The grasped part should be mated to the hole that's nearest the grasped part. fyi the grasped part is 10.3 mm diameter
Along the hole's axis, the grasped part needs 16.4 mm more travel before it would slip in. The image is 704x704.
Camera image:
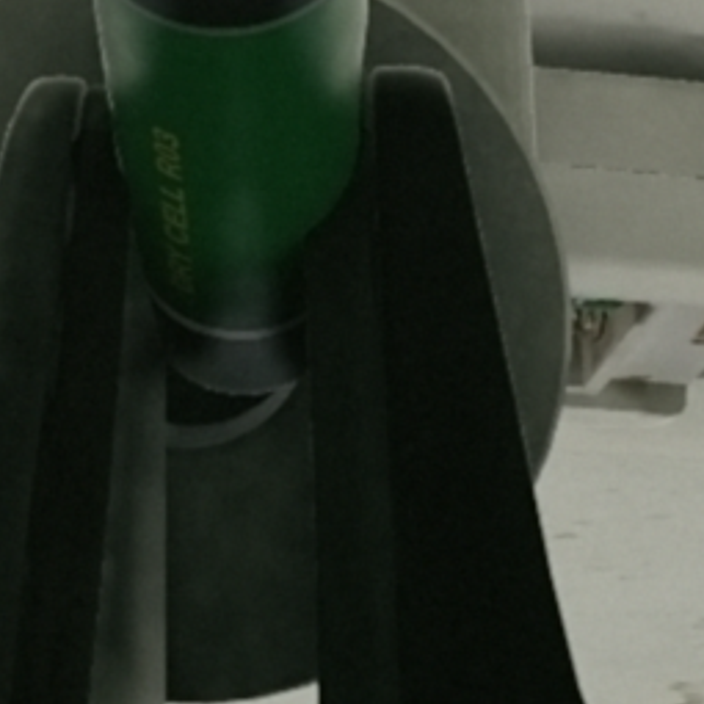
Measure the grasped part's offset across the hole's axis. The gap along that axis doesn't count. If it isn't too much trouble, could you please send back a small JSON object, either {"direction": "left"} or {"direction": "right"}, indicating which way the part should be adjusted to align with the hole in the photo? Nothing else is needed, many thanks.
{"direction": "left"}
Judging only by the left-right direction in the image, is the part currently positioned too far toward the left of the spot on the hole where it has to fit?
No
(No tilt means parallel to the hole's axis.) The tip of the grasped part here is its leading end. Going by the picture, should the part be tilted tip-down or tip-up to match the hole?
tip-up
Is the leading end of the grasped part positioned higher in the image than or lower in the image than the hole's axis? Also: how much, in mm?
Higher, 1.8 mm
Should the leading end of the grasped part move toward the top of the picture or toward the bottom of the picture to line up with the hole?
Down
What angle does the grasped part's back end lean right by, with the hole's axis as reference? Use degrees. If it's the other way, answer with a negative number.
-1
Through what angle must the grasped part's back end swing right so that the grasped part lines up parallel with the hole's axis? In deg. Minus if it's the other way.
+1
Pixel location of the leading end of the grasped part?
(246, 311)
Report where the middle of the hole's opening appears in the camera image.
(186, 325)
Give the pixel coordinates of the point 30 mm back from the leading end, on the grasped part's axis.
(231, 27)
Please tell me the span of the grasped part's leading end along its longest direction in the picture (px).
195 px
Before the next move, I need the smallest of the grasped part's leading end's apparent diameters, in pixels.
179 px
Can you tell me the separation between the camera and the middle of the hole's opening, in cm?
13.6 cm
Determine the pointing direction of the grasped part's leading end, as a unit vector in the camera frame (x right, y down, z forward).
[0.03, 0.40, 0.92]
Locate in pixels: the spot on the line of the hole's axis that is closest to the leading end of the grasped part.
(175, 347)
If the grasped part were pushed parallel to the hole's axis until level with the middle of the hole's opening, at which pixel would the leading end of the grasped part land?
(249, 293)
